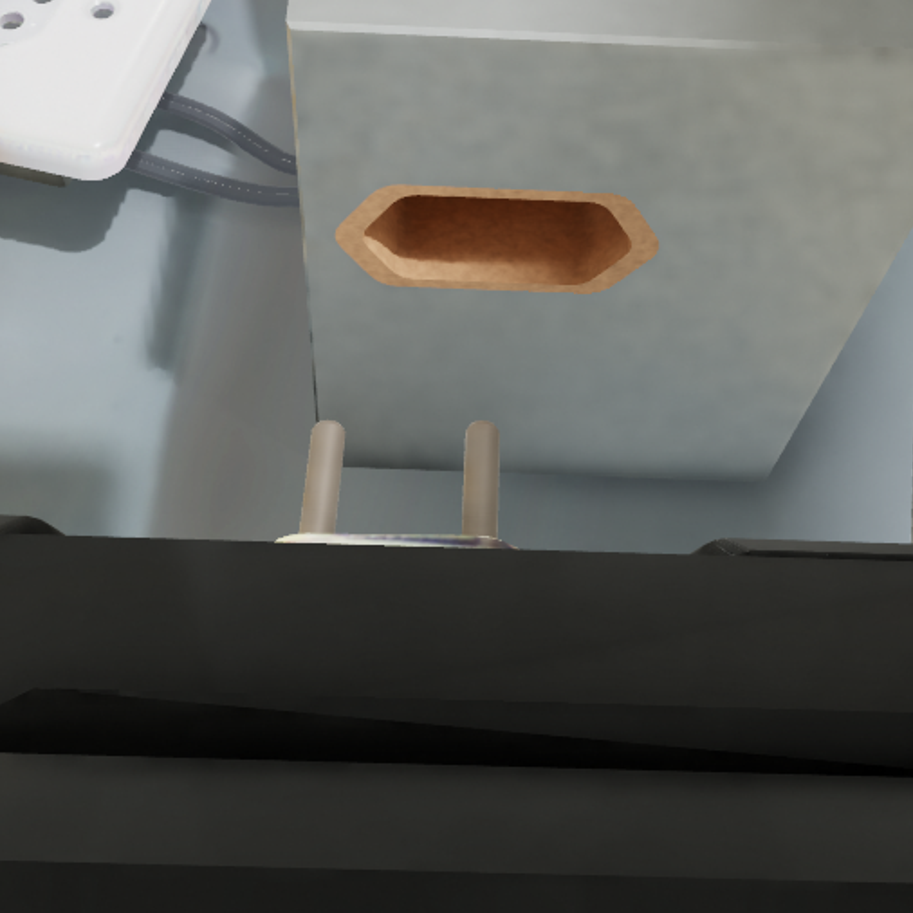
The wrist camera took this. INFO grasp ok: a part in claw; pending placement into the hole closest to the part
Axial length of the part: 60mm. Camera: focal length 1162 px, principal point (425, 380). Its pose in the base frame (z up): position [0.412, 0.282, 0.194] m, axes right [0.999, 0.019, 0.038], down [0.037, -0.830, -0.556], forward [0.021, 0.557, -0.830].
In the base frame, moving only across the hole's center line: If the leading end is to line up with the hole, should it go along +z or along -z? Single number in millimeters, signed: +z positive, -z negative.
0
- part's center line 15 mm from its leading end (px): (398, 529)
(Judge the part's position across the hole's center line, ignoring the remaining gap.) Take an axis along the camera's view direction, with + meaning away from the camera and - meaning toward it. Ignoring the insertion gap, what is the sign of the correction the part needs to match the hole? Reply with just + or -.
+
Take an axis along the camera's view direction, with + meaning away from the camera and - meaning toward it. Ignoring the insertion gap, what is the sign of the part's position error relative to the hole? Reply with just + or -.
-
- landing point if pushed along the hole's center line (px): (412, 238)
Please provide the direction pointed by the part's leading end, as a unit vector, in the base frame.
[0.03, 1.00, 0.01]
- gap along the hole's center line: 31 mm
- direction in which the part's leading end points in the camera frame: [0.05, -0.83, 0.55]
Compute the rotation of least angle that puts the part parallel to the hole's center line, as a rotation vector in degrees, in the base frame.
[0, 0, 2]
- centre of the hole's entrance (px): (497, 242)
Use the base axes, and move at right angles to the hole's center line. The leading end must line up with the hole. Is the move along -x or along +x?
+x
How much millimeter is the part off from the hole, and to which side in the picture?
12 mm to the left
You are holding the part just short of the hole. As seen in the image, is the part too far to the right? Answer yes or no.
No
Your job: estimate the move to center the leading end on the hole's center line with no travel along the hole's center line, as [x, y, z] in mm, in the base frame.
[12.3, 0.0, 0.0]
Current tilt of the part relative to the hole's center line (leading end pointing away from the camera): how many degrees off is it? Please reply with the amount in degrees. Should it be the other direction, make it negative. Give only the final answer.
0
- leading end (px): (405, 424)
